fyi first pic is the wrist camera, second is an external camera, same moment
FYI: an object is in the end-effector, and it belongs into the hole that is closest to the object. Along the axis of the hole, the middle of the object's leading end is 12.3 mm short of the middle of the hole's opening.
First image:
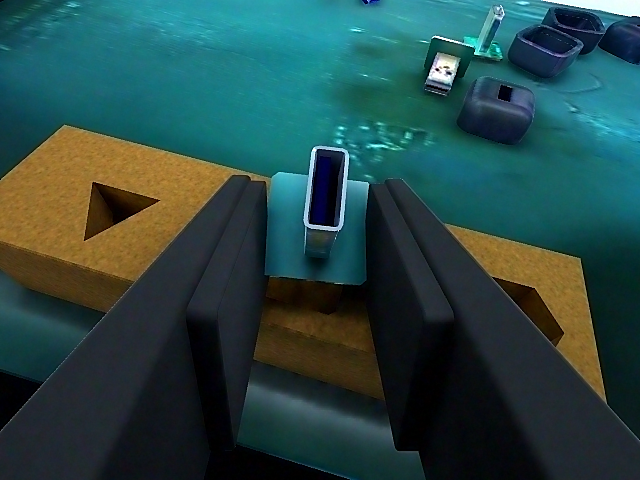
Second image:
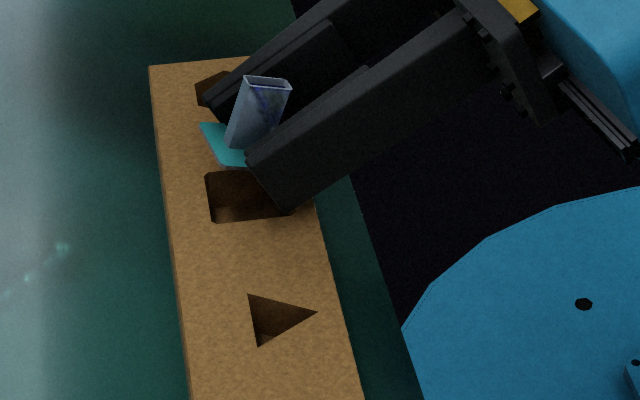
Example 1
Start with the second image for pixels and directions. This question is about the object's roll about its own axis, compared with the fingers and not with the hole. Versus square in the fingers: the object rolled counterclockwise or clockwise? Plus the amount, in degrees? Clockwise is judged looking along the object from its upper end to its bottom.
Clockwise, 5.0 degrees
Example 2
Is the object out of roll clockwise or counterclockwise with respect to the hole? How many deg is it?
Counterclockwise, 11.4 degrees
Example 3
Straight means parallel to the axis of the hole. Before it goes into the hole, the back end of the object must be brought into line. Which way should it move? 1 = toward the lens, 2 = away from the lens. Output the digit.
1
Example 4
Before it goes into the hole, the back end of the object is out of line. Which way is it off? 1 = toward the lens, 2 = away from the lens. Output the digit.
2
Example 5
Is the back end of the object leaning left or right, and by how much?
Right, 19.0°
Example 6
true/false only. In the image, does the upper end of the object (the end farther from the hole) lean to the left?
false
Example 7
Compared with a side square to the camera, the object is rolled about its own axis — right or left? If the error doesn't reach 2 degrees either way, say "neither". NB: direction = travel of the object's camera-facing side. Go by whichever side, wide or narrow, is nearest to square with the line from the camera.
Right
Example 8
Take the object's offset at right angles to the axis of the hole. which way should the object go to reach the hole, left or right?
right
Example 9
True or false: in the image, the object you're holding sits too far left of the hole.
True
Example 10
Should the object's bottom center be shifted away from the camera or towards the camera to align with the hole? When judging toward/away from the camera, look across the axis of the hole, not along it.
Towards
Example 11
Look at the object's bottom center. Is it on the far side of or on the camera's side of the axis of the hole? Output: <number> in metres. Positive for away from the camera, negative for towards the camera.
0.0031
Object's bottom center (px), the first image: (317, 230)
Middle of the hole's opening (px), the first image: (300, 259)
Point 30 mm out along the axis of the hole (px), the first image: (305, 166)
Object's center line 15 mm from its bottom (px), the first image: (321, 204)
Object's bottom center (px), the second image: (243, 152)
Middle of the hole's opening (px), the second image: (249, 193)
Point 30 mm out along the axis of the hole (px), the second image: (244, 108)
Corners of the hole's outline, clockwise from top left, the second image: (203, 172), (284, 164), (296, 215), (211, 224)
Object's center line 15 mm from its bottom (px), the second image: (259, 107)
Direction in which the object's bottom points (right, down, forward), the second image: [-0.31, 0.81, 0.50]
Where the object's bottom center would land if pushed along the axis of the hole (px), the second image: (245, 186)
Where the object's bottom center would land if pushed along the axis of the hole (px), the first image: (314, 260)
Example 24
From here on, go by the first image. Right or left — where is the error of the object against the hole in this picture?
Right
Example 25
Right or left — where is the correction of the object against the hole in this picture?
Left
